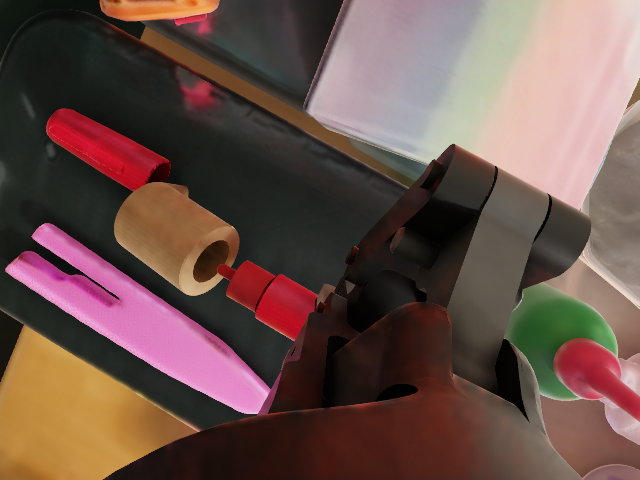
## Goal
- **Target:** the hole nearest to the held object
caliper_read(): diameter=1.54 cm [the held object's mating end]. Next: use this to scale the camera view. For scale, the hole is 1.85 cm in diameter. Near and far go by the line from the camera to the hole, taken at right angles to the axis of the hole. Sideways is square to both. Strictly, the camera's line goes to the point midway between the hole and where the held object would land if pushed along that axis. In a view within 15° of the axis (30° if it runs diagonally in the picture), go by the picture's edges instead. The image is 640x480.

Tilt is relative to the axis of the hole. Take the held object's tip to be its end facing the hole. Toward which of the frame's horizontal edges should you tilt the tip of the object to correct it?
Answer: Toward the top edge
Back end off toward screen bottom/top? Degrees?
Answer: Toward screen top, 5°
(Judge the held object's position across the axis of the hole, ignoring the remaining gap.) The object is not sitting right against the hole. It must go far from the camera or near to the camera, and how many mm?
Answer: Near to the camera, by 1.6 mm.
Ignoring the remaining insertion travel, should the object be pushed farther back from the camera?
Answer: No.
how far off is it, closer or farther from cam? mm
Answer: farther, 1.6 mm
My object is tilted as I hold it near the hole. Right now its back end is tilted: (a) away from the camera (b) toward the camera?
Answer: a
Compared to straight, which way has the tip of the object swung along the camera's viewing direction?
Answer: Toward the camera
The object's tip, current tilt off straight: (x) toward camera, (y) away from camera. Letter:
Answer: x
